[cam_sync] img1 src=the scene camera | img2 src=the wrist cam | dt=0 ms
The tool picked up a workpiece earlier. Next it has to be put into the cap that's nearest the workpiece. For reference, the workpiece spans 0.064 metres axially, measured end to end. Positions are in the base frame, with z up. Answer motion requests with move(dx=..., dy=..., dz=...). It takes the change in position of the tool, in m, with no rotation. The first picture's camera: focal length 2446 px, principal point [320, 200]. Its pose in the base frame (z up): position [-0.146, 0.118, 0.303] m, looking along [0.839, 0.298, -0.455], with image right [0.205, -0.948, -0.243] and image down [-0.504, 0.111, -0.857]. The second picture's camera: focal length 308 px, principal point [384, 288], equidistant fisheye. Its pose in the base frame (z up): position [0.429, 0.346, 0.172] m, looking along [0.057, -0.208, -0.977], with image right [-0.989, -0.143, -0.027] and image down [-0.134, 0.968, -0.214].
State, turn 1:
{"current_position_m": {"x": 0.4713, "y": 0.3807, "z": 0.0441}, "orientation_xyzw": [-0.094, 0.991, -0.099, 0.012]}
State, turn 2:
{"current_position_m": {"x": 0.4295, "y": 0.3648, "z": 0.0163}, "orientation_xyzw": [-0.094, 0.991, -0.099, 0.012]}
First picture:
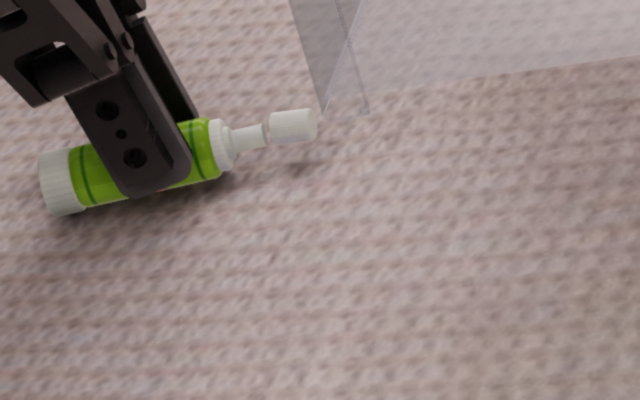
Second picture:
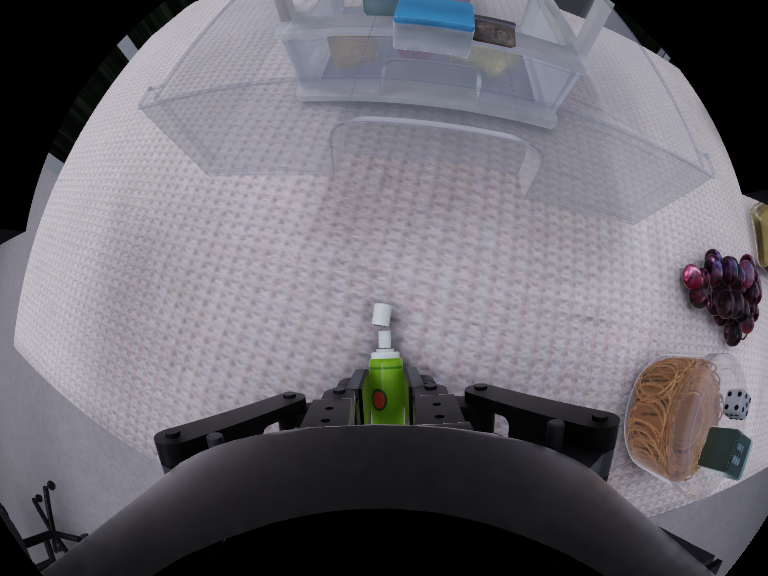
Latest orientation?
[-0.094, 0.991, -0.099, 0.012]

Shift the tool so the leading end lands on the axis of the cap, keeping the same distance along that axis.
move(dx=0.0026, dy=0.0000, dz=0.0002)

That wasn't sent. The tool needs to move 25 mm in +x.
move(dx=0.0250, dy=0.0000, dz=0.0000)
